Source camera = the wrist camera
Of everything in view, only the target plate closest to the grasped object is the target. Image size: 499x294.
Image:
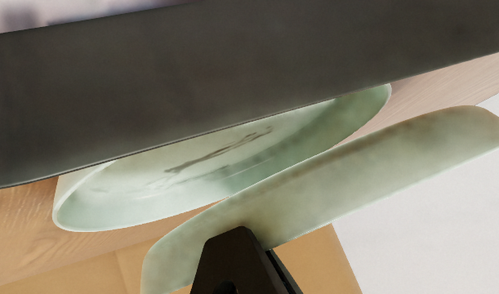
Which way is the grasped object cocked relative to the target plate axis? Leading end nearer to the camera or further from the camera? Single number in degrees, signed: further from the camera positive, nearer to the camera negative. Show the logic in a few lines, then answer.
If it were straight, the grasped object would be seen about 84° from end-on
It's seen about 84° from end-on
Its back end leans 84 - 84 = 0°
Answer: 0
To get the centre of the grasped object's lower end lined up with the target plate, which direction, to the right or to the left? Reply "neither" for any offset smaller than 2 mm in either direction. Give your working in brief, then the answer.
Leading end at (303, 186), target plate at (231, 168)
Gap along the axis ≈ 25.4 mm
Pushed straight in, it lands at (283, 142)
Its miss has a component of 58.6 px to the right
Scale that way ≈ 1.84 px/mm
Offset = 58.6 / 1.84 = 31.8 mm
Answer: Left
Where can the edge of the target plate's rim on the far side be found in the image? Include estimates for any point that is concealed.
(248, 188)
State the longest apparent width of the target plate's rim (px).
354 px
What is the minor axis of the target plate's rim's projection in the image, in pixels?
82 px
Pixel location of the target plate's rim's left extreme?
(84, 230)
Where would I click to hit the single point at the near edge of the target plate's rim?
(191, 122)
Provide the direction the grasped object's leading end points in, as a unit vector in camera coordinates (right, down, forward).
[-0.39, -0.88, 0.26]
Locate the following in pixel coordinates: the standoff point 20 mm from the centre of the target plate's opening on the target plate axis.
(244, 202)
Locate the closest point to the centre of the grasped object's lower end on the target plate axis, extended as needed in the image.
(248, 211)
